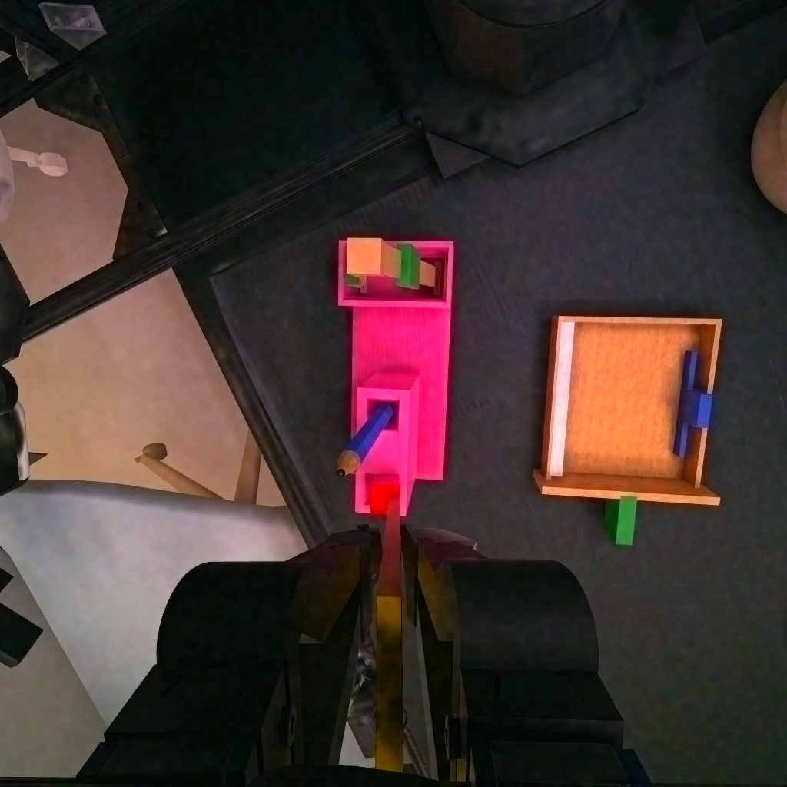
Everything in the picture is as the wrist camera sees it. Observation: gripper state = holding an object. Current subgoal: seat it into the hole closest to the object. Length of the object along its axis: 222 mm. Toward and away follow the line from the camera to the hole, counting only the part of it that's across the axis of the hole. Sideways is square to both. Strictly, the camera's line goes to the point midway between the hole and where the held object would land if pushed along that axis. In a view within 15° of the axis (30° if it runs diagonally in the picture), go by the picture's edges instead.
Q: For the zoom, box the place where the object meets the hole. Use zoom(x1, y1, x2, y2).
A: zoom(340, 440, 450, 550)
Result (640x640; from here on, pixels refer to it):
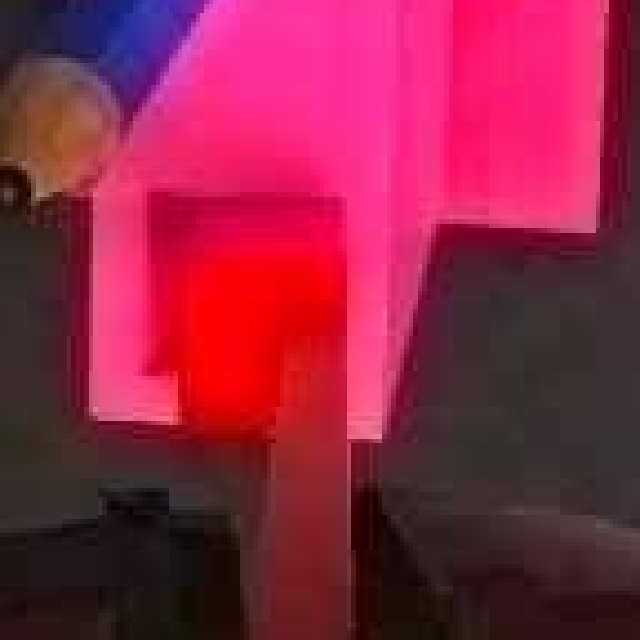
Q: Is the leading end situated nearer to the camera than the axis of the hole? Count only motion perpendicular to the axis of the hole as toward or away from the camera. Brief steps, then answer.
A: Leading end at (277, 266), hole at (237, 287)
Gap along the axis ≈ 5.6 mm
Pushed straight in, it lands at (284, 249)
Its miss has a component of 53.9 px nearer to the camera
Scale that way ≈ 8.4 px/mm
Offset = 53.9 / 8.4 = 6.4 mm
Final answer: yes
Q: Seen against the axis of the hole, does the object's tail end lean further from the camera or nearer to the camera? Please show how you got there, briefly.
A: Leading end at (277, 266)
50 mm back along its center line: (265, 329)
If it were straight, that would be at (201, 460)
The difference has a component of 136.4 px nearer to the camera
At about 10.11 px/mm, that's 136.4 / 10.11 = 13.5 mm
Its tail end leans asin(13.5 / 50) = 16° that way, so its leading end points further from the camera
Final answer: nearer
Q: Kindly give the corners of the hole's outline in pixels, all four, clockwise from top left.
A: (144, 187), (337, 201), (331, 387), (140, 372)
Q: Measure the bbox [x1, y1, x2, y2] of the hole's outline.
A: [140, 187, 337, 387]
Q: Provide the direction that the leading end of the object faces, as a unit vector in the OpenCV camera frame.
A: [0.01, 0.08, 1.00]
